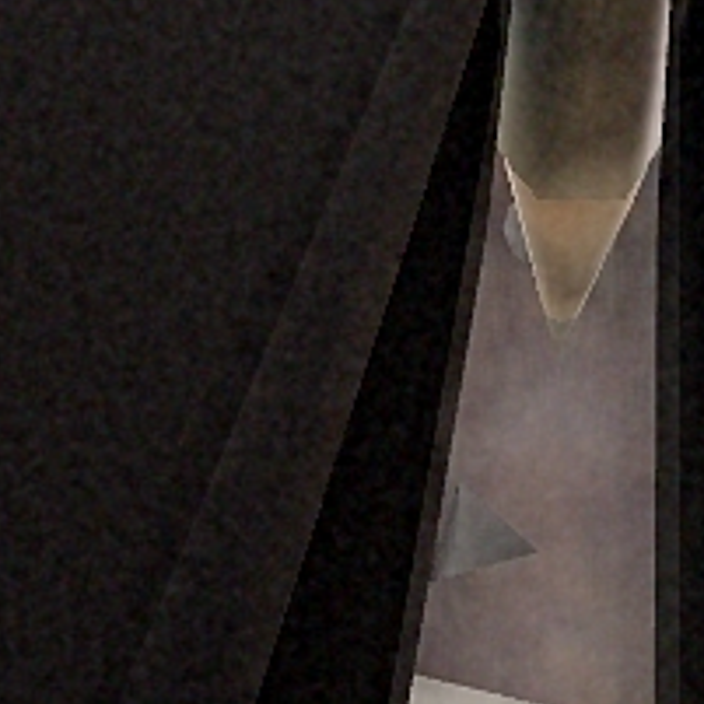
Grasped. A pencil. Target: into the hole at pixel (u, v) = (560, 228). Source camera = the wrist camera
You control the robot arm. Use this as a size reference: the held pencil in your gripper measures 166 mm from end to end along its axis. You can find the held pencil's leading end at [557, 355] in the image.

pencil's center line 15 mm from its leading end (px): [575, 156]
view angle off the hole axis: 39.2°
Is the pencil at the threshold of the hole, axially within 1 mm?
yes
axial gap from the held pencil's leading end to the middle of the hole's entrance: 0.4 mm
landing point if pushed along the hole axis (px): [556, 360]
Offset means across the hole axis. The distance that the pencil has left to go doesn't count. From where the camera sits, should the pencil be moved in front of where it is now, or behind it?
behind
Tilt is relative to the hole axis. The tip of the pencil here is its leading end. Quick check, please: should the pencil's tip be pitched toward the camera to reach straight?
No
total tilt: 2.2°
